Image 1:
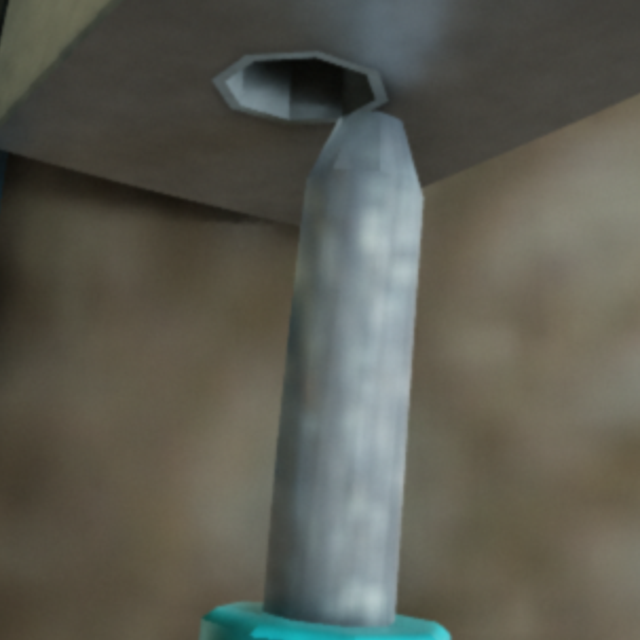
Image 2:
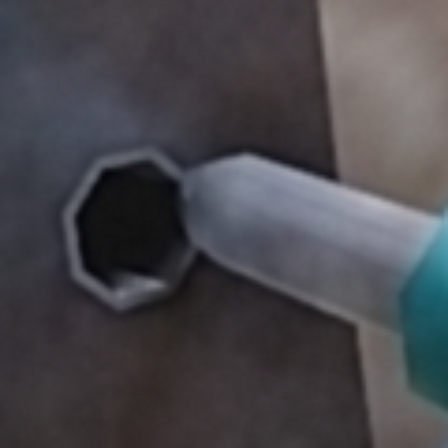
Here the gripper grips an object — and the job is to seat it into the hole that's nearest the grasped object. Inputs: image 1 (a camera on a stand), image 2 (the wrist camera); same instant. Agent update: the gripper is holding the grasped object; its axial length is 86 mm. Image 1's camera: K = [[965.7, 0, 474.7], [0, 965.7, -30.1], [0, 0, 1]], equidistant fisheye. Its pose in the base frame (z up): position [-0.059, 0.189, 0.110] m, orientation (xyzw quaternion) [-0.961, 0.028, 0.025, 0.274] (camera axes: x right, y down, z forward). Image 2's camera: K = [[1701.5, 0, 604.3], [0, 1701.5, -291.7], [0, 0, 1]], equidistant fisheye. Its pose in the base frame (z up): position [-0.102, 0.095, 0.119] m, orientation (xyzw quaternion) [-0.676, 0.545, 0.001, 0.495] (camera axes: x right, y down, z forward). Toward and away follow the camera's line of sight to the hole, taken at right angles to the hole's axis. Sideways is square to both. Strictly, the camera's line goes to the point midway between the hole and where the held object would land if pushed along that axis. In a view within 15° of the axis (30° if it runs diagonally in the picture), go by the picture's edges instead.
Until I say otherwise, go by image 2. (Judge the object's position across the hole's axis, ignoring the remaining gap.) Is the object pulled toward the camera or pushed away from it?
pushed
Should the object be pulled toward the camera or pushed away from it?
pulled
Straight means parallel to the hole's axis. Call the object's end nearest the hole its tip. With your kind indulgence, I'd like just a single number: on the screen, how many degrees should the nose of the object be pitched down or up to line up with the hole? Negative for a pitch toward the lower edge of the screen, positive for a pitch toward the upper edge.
-5°
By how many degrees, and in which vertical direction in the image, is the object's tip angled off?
5° up
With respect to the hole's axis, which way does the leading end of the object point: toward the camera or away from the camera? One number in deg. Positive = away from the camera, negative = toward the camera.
2
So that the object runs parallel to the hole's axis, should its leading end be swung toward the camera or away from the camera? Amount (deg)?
toward, 2 deg
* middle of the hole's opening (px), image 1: (301, 91)
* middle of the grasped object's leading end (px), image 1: (372, 121)
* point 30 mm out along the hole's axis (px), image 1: (292, 463)
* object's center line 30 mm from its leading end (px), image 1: (339, 488)
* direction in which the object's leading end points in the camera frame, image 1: [0.05, -0.85, 0.53]
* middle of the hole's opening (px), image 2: (134, 228)
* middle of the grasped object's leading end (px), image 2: (198, 195)
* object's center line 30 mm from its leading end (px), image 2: (403, 274)
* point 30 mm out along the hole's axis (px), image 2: (350, 288)
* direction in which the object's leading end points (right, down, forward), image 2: [-0.69, 0.03, 0.72]
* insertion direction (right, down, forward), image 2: [-0.74, 0.08, 0.67]
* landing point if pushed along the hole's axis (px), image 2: (186, 192)
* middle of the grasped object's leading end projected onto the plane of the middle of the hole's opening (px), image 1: (372, 101)
